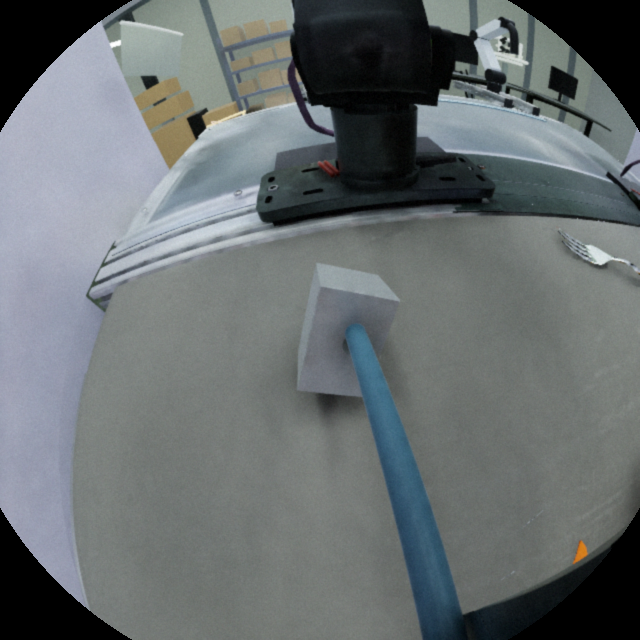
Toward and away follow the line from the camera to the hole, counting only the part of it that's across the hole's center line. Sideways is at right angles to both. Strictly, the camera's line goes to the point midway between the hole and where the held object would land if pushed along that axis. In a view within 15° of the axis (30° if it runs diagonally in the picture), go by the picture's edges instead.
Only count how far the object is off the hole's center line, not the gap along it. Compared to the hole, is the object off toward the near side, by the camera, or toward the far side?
Toward the near side, 5.5 mm.
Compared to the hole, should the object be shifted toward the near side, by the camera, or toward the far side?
Toward the far side, 5.5 mm.
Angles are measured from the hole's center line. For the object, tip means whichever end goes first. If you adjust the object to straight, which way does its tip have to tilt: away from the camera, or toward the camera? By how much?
Away from the camera, 3.4 degrees
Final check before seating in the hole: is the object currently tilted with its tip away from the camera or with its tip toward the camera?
It is tilted with its tip 3.4° toward the camera.
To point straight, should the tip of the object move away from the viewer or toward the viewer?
away
